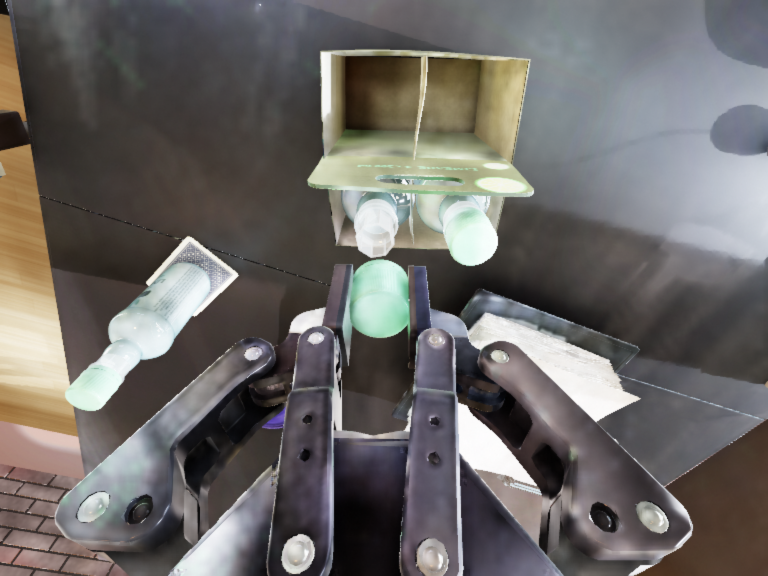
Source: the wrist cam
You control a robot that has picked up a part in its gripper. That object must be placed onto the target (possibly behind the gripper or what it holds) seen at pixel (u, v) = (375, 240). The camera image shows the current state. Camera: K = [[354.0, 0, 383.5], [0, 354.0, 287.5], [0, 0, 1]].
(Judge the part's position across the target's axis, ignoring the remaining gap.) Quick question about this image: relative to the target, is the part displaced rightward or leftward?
It's displaced rightward.
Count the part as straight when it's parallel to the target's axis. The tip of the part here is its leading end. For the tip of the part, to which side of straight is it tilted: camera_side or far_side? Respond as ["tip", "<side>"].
["tip", "camera_side"]
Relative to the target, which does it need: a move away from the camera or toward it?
toward
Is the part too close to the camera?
No.
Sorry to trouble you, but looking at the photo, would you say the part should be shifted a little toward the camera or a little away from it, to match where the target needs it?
toward
